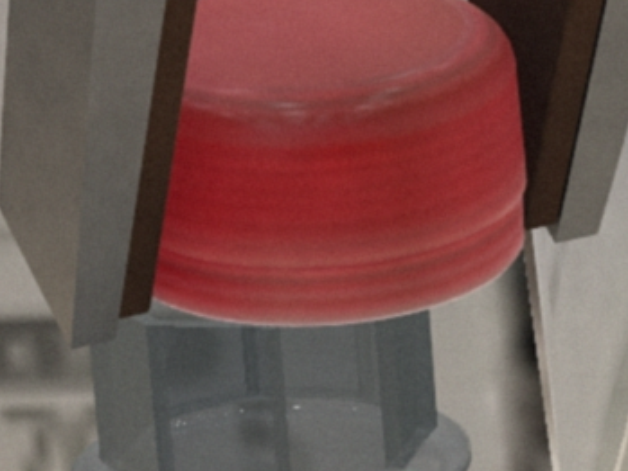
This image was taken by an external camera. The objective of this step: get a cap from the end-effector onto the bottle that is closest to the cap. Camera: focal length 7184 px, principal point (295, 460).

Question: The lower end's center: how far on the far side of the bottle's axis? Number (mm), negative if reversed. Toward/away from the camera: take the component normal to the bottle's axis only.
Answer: -4
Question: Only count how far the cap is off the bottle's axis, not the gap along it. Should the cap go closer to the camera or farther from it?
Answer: Farther
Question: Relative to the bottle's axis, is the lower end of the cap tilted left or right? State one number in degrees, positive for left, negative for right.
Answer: 1
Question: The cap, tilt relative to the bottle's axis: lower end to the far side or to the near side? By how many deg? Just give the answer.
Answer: Far side, 4°
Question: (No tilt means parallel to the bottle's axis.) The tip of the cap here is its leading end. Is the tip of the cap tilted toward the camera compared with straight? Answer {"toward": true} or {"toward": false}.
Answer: {"toward": false}
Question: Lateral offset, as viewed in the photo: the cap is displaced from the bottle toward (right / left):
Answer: Right
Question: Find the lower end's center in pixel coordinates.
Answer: (322, 250)
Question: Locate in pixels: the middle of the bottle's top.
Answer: (255, 275)
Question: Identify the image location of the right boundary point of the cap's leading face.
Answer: (524, 237)
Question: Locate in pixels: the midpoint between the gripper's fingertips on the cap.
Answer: (300, 209)
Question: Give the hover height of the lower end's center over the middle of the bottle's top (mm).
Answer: 3 mm
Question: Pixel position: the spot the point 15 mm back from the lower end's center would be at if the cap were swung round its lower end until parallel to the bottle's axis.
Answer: (308, 67)
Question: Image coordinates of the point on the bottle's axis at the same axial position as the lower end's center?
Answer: (252, 241)
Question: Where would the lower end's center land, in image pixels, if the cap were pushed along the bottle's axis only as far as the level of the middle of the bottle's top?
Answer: (325, 285)
